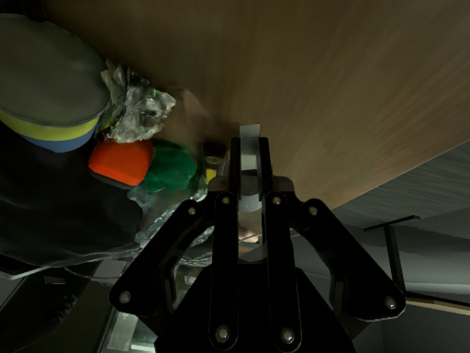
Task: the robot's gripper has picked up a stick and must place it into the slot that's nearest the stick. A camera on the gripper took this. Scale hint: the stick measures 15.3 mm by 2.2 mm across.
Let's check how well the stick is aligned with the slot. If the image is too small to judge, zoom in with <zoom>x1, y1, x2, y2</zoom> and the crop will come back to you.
<zoom>200, 100, 300, 200</zoom>
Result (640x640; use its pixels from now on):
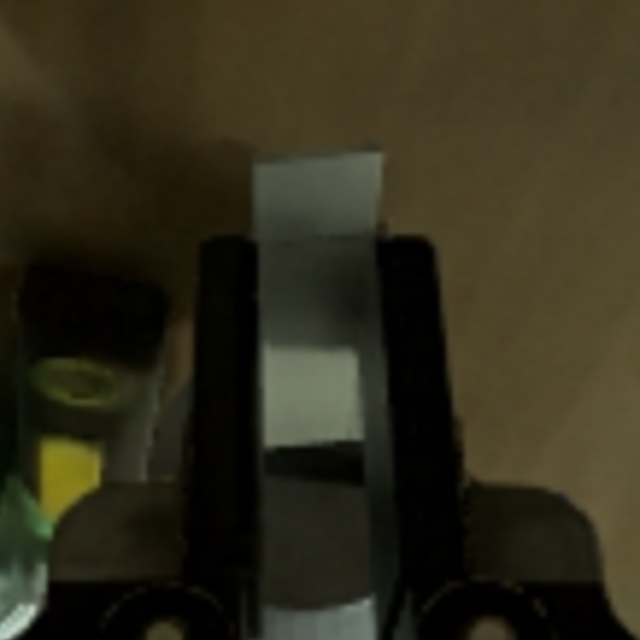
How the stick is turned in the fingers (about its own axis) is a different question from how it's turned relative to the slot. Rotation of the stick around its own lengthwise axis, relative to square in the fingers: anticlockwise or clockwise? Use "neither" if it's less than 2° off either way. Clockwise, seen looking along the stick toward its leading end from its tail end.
Anticlockwise
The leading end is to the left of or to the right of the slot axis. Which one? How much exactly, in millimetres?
Left, 0.2 mm
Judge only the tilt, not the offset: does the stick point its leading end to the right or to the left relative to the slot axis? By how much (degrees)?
Left, 1°
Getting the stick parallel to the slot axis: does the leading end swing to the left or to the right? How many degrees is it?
Right, 1°
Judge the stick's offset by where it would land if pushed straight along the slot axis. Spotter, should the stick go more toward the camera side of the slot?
Yes
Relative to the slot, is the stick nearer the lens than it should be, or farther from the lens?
Farther
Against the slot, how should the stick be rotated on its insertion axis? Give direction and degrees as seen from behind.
Clockwise 14°
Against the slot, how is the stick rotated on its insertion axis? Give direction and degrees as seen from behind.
Anticlockwise 14°
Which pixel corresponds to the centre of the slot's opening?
(304, 465)
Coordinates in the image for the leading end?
(303, 439)
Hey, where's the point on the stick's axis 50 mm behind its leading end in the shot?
(317, 192)
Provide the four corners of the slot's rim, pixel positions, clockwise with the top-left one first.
(241, 444), (372, 458), (369, 486), (237, 472)
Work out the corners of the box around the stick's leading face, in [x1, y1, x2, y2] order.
[243, 425, 363, 452]
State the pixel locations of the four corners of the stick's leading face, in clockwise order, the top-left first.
(243, 437), (361, 425), (363, 440), (245, 452)
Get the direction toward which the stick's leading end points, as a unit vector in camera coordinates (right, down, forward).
[0.03, 0.44, 0.90]
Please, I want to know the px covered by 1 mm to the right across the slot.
7.6
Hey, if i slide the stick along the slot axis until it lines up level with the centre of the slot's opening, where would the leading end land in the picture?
(303, 452)
